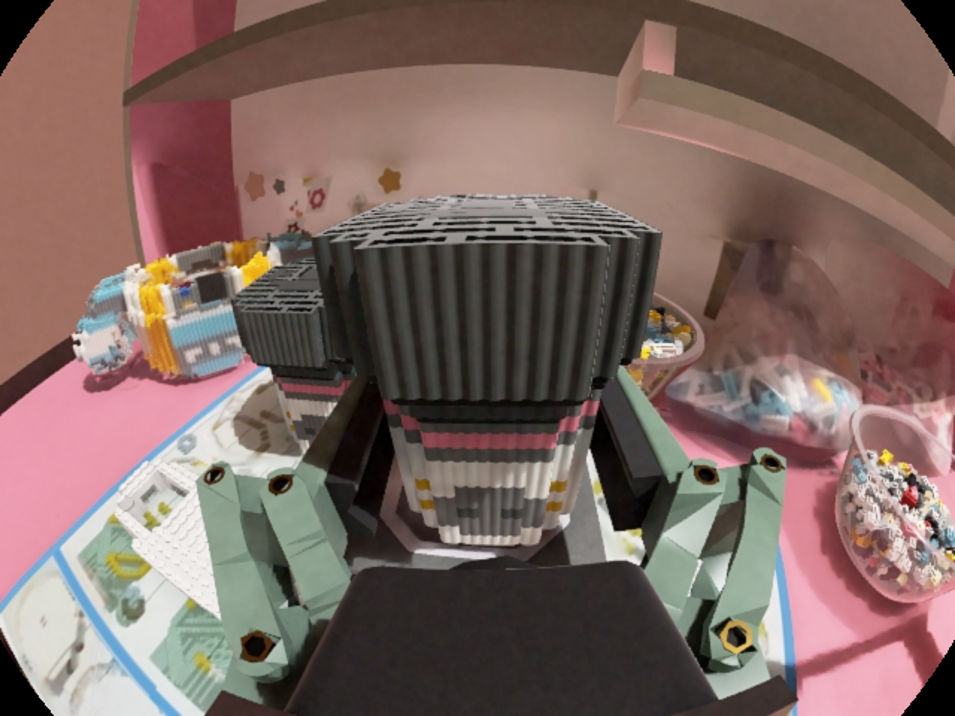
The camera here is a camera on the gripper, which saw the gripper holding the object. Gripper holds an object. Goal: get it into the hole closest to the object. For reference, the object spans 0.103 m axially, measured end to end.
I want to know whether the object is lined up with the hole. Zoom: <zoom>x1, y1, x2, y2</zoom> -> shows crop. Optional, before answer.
<zoom>140, 110, 710, 680</zoom>
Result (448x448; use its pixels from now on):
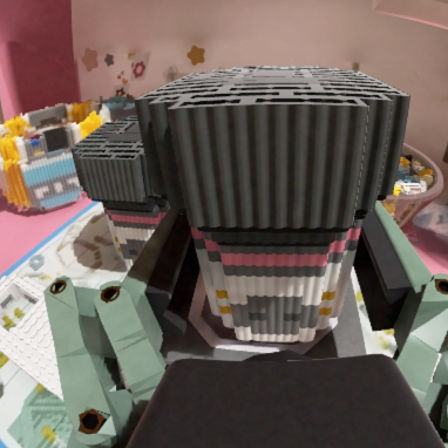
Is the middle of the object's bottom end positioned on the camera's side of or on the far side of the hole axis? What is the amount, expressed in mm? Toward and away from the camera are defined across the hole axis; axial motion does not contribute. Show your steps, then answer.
Bottom at (276, 298), hole at (261, 294)
Gap along the axis ≈ 5.2 mm
Pushed straight in, it lands at (275, 305)
Its miss has a component of 8.9 px towards the camera
Scale that way ≈ 1.49 px/mm
Offset = 8.9 / 1.49 = 6.0 mm
Final answer: 6.0 mm to the camera's side
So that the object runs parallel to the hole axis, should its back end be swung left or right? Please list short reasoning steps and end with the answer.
Bottom at (276, 298)
50 mm back along its center line: (276, 214)
If it were straight, that would be at (288, 216)
The difference has a component of 12.6 px left
At about 2.57 px/mm, that's 12.6 / 2.57 = 4.9 mm
Its back end leans asin(4.9 / 50) = 6° that way, so its bottom points right
Final answer: Right
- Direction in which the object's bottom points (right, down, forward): [0.03, 0.87, 0.49]
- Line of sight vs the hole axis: 40 degrees
